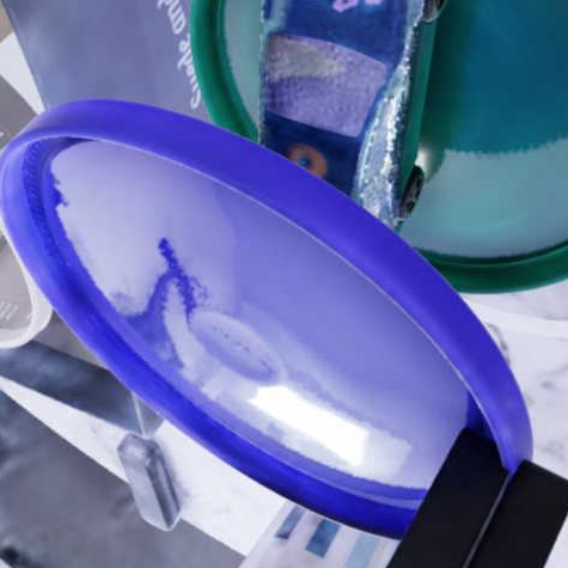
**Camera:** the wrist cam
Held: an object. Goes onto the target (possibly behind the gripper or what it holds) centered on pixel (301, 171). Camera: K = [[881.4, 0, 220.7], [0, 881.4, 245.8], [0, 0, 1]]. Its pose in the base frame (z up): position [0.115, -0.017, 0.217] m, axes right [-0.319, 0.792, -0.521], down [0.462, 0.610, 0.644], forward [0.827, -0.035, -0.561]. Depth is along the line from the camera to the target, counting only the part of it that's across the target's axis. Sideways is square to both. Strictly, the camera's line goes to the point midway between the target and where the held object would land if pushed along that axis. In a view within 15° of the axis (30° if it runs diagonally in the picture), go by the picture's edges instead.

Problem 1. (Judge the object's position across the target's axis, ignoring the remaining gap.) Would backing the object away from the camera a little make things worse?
Yes

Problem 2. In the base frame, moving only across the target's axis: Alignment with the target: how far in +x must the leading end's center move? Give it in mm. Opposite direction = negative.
-6.1

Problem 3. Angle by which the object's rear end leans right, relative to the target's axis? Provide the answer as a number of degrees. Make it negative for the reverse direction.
0

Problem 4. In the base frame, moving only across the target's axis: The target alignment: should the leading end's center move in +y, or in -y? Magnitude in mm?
-y, 8.2 mm

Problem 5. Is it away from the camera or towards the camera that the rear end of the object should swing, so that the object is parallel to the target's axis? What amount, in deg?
towards, 7 deg

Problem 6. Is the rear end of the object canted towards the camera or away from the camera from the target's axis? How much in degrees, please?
away, 7 deg

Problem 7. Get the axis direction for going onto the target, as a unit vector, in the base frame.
[0.00, 0.00, -1.00]

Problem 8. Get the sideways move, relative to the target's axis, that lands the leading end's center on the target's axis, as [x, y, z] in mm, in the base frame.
[-6.1, -8.2, 0.0]

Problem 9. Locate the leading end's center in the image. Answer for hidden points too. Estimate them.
[251, 324]

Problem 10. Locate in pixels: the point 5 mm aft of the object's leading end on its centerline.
[232, 349]

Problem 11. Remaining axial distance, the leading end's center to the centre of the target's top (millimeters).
24.8 mm

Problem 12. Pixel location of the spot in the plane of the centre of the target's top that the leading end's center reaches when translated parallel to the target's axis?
[326, 221]
